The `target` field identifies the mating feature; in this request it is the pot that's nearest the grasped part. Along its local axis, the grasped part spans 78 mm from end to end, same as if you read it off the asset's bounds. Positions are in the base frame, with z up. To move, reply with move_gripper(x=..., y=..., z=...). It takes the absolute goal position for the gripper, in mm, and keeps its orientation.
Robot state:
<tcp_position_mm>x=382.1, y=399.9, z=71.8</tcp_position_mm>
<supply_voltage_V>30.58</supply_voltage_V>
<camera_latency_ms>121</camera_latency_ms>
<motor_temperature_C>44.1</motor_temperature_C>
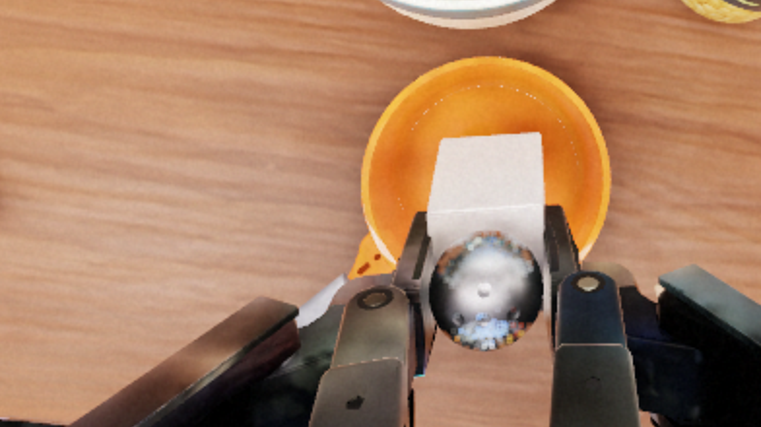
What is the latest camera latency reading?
121 ms
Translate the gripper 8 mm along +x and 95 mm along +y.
move_gripper(x=390.1, y=494.9, z=71.8)
